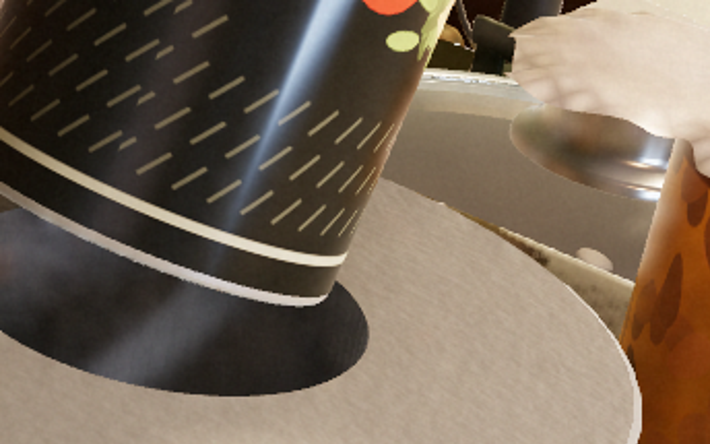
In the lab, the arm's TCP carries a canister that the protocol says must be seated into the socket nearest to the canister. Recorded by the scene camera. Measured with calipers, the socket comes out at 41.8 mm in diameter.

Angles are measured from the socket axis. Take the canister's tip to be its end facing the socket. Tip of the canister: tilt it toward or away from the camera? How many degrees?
Away, 12°
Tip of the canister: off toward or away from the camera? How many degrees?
Toward, 12°
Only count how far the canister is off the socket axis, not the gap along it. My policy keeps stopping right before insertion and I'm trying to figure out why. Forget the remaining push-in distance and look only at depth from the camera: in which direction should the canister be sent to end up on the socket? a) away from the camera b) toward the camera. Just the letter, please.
b
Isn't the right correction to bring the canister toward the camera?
Yes
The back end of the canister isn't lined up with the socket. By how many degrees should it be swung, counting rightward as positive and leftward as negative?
-11°
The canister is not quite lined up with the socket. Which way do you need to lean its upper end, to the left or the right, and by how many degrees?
To the left, 11°
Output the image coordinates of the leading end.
(140, 220)
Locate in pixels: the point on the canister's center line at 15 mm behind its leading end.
(199, 79)
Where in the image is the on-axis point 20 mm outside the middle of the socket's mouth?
(200, 105)
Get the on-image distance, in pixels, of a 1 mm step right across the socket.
10.3
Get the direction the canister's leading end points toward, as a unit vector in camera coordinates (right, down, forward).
[-0.41, 0.90, 0.17]
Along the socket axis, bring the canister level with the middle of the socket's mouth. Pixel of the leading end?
(128, 280)
